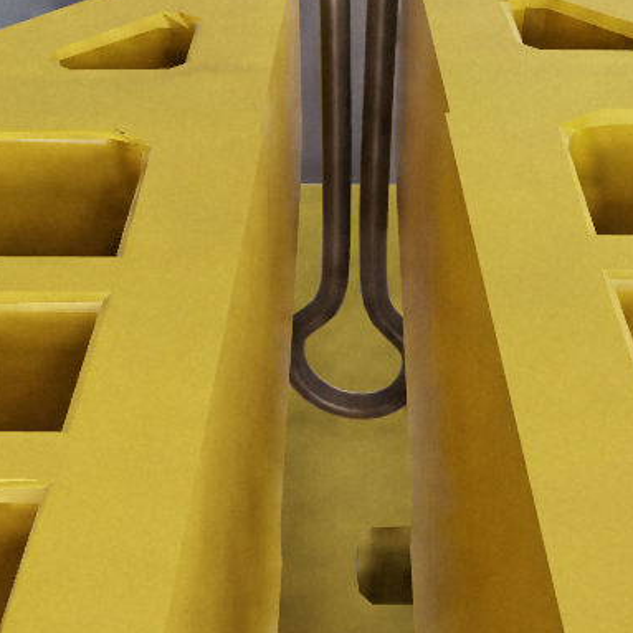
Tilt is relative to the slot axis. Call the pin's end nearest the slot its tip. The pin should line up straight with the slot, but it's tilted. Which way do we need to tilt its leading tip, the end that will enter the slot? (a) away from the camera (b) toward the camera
a
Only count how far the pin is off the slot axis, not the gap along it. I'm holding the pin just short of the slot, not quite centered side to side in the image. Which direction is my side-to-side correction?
Rightward.
